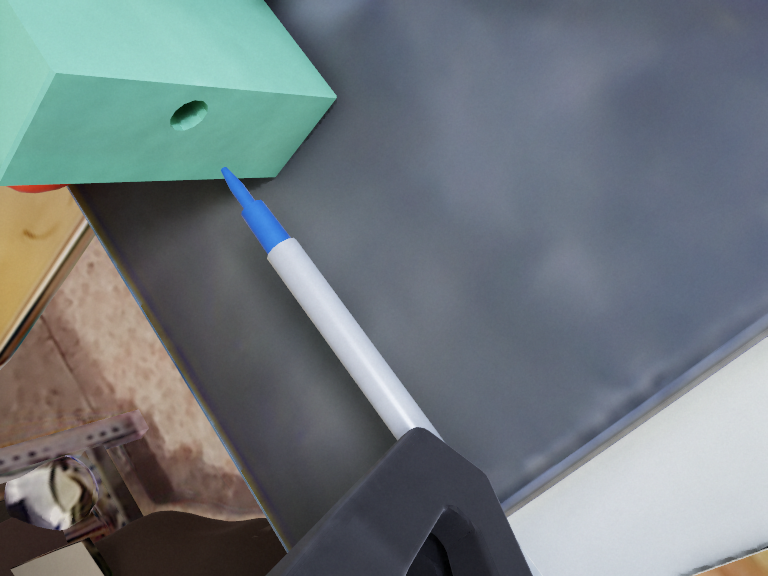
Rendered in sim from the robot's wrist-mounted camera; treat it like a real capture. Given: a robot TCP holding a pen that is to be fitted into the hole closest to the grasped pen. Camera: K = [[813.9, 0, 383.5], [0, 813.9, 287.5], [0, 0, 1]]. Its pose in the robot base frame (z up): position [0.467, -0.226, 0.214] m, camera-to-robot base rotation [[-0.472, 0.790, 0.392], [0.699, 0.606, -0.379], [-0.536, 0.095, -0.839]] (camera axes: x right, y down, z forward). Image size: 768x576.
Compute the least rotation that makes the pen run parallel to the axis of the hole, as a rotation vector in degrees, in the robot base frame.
[2, 0, -1]
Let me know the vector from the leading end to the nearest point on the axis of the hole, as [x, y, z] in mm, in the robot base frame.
[-1.6, 0.4, 1.9]
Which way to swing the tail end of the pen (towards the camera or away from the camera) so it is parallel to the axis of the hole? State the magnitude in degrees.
1 deg towards
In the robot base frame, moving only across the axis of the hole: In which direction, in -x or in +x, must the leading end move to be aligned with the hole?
-x
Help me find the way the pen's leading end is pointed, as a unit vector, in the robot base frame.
[-0.24, -0.97, 0.03]
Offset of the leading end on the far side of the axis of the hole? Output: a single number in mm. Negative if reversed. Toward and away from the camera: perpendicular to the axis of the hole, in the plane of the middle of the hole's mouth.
2.5
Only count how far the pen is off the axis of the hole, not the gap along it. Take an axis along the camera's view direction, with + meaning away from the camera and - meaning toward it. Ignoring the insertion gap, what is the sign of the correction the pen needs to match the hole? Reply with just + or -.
-
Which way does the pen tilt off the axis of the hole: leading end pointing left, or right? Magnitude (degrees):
1 deg left
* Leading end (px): [223, 169]
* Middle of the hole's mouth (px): [189, 115]
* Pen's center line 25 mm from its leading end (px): [305, 281]
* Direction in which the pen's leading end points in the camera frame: [-0.58, -0.77, 0.25]
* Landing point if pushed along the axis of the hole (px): [192, 123]
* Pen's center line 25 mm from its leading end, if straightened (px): [301, 283]
